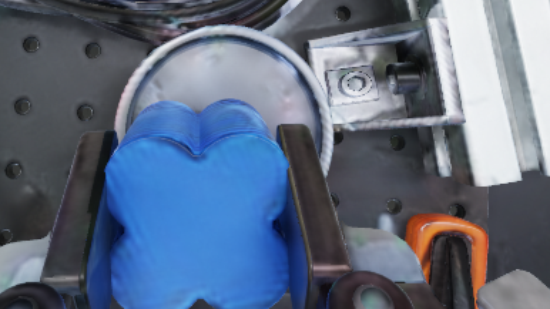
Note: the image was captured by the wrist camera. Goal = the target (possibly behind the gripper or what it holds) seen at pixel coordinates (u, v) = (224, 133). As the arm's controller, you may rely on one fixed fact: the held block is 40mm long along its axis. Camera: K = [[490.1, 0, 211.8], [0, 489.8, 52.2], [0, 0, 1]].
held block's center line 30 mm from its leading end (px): (199, 207)
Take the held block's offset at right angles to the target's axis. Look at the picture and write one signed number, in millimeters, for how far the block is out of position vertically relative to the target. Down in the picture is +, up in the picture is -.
+8.3 mm
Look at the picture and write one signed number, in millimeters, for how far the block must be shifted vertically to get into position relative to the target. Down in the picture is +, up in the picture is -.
-8.3 mm
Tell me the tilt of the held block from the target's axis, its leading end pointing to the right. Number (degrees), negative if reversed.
0.2
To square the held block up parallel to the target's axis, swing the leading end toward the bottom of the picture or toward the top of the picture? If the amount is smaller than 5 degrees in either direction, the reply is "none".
down
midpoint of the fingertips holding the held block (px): (197, 155)
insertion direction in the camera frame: [-0.03, 0.11, 0.99]
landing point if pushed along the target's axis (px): (199, 162)
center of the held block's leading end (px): (199, 165)
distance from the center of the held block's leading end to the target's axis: 11.0 mm
